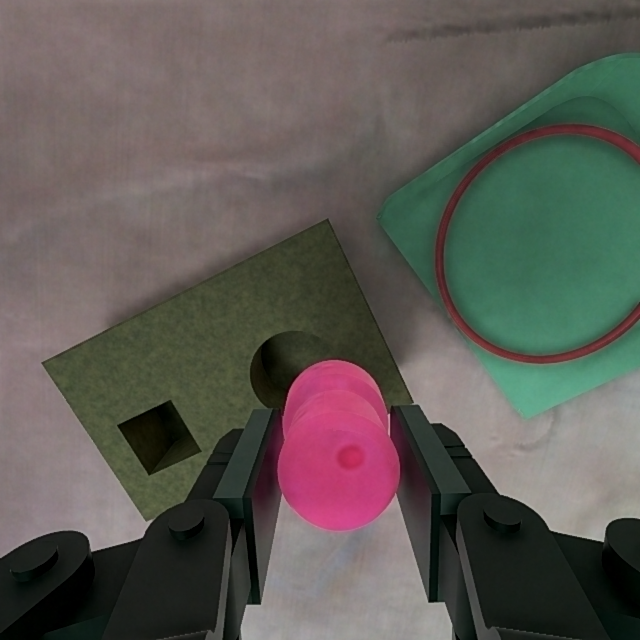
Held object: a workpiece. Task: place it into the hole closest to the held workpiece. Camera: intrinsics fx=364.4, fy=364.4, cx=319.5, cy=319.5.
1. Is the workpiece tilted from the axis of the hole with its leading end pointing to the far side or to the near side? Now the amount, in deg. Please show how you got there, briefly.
If it were straight, the workpiece would be seen about 24° from end-on
It's seen about 20° from end-on
Its tail end leans 24 - 20 = 4° to the near side, so its leading end points to the far side
Answer: 4° to the far side
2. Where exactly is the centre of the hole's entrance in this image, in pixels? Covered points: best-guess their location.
[295, 375]
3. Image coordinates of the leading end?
[334, 404]
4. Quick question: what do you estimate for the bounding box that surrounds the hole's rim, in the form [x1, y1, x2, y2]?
[249, 331, 340, 417]
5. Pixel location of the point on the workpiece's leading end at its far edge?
[331, 449]
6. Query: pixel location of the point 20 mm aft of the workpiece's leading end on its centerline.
[335, 428]
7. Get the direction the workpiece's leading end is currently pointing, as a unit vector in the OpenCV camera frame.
[0.02, -0.12, 0.99]
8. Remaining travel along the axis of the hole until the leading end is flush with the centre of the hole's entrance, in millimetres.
28.1 mm
